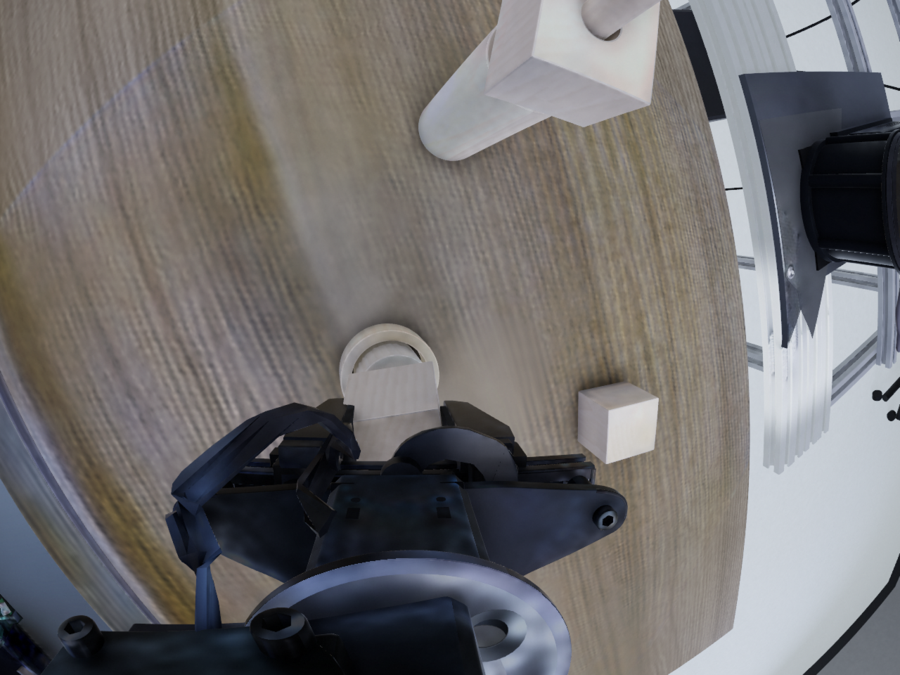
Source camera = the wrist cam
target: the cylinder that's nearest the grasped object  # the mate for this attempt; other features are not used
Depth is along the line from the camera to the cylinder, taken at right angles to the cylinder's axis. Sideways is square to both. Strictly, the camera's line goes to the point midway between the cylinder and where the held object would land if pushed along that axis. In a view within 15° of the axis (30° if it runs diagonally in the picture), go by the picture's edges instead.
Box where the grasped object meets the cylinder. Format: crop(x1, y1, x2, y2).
crop(290, 310, 460, 480)
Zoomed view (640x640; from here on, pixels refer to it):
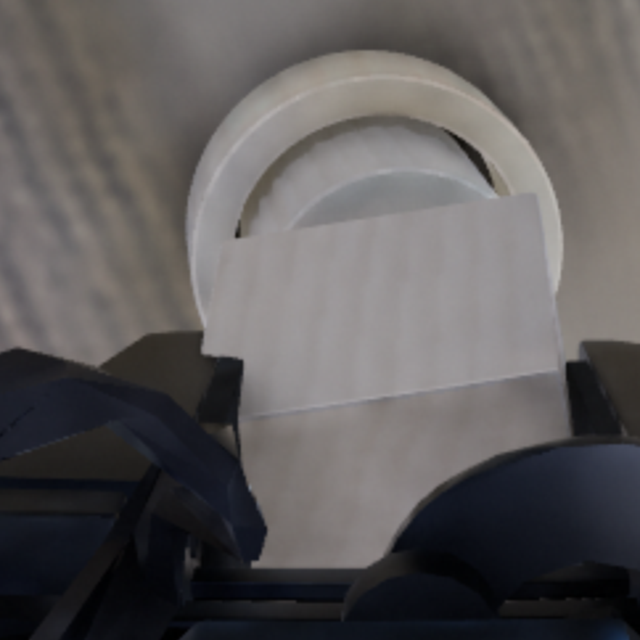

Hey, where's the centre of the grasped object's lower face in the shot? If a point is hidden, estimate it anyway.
[406, 348]

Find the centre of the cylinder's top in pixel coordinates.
[402, 306]

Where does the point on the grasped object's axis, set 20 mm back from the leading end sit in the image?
[407, 475]

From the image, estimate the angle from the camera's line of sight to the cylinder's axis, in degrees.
21°

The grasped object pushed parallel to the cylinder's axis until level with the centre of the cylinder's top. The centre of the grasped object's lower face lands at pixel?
[387, 305]

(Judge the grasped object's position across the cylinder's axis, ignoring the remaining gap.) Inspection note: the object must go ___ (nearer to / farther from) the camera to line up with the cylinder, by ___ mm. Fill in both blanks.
Farther from, 1 mm

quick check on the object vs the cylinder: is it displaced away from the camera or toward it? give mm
toward the camera, 1 mm

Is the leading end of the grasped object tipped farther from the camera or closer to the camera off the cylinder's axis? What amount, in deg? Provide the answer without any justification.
Closer, 8°

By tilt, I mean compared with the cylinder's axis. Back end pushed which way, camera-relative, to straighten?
Toward the camera.

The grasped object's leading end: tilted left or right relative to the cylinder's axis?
Right

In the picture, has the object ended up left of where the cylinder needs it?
Yes

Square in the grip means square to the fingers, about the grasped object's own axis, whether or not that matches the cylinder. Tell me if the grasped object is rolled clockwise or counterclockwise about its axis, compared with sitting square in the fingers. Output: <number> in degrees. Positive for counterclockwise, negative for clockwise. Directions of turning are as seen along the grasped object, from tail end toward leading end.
10
